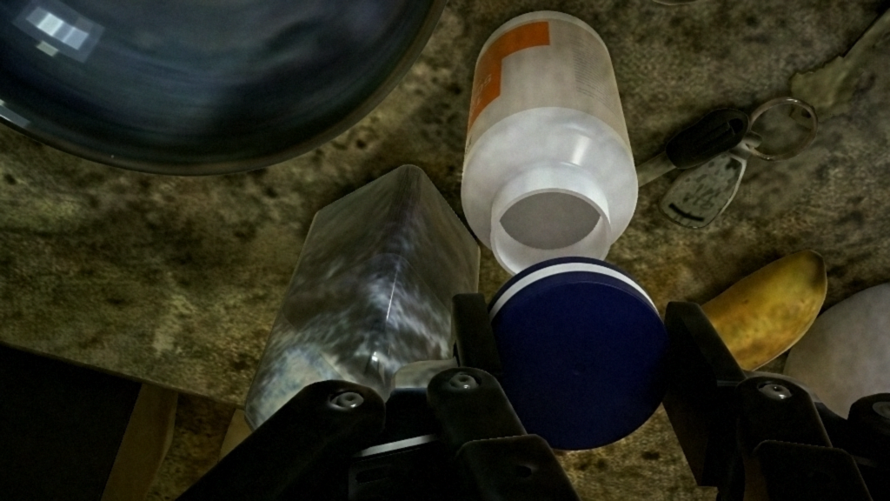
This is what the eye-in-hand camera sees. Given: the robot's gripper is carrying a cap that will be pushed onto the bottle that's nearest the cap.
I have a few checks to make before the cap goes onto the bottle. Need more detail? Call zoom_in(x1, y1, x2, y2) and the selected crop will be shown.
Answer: zoom_in(370, 81, 790, 501)
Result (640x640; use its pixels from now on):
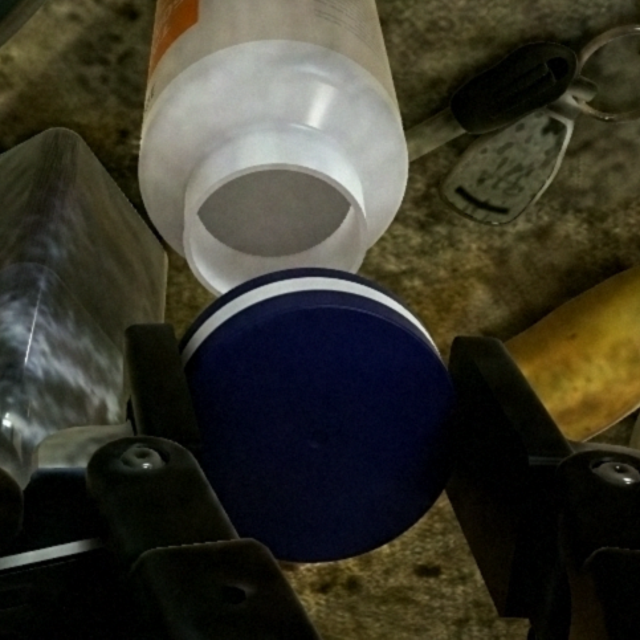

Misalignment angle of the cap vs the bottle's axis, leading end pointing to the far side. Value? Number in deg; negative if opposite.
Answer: 17

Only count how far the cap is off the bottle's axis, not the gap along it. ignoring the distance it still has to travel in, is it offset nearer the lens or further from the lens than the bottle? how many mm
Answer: nearer the lens, 0.7 mm

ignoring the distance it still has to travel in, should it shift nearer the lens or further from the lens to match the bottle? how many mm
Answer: further from the lens, 0.7 mm

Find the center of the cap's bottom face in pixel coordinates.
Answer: (302, 396)

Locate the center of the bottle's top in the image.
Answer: (274, 241)

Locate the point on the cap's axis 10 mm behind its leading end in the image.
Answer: (313, 428)

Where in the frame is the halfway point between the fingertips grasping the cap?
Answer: (301, 386)

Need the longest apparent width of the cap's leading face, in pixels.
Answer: 279 px

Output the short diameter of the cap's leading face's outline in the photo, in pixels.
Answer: 249 px

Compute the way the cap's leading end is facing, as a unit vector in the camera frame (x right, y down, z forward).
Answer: [0.00, -0.32, 0.95]

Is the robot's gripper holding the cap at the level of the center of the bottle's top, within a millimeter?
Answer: No

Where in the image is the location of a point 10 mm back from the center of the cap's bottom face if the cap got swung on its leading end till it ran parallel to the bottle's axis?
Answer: (306, 446)

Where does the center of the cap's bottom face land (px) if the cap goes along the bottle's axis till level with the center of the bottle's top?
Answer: (291, 237)

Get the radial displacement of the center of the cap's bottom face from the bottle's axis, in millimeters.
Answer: 3.0 mm
